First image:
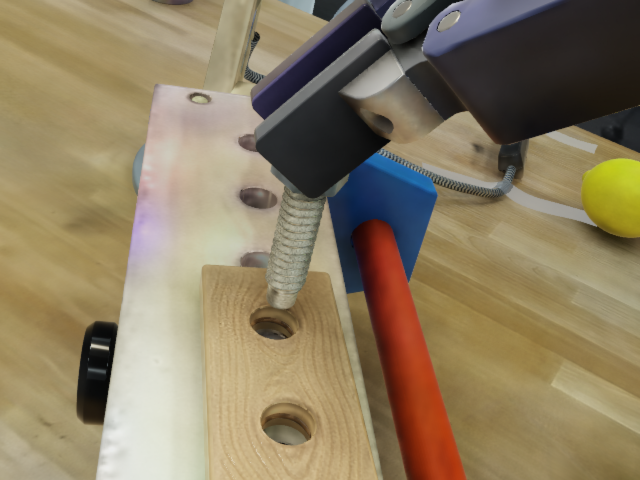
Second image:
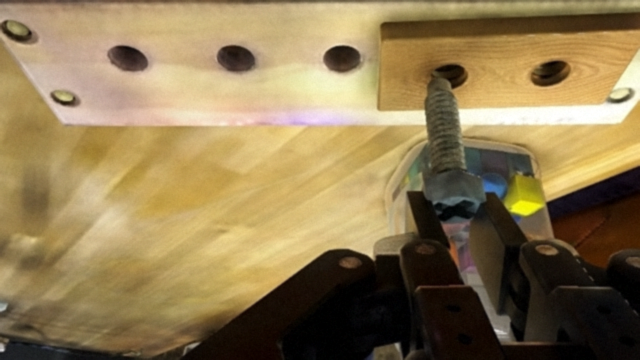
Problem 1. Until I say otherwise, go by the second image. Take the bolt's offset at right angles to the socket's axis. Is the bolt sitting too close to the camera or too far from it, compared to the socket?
Too close
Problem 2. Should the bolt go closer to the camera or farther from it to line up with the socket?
Farther
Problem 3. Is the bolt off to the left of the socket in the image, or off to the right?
It's off to the left.
